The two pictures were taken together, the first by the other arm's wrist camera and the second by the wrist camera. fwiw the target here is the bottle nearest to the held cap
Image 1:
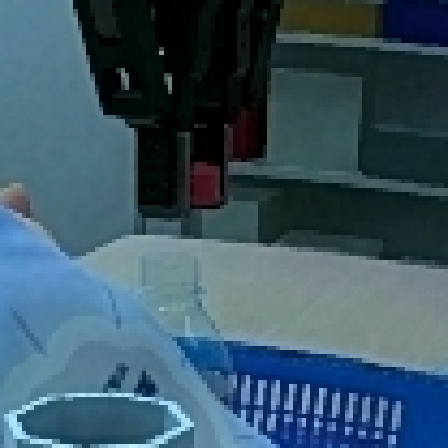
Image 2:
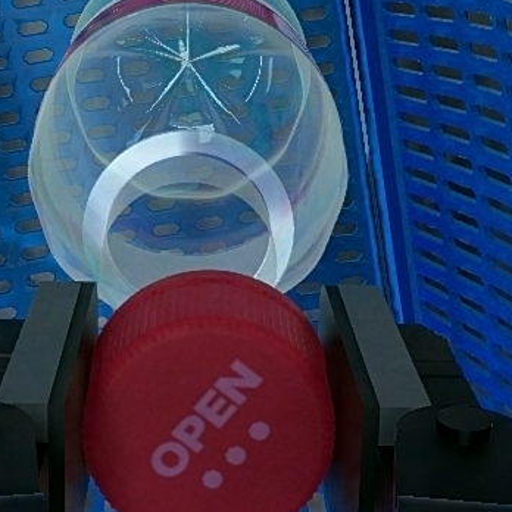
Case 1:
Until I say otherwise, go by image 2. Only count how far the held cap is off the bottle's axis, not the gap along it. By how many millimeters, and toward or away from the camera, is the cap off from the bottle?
5 mm away from the camera.

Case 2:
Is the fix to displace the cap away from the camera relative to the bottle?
No

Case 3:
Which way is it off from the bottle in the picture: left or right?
Right

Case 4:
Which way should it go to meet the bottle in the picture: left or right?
Left

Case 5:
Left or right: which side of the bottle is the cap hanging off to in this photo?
right
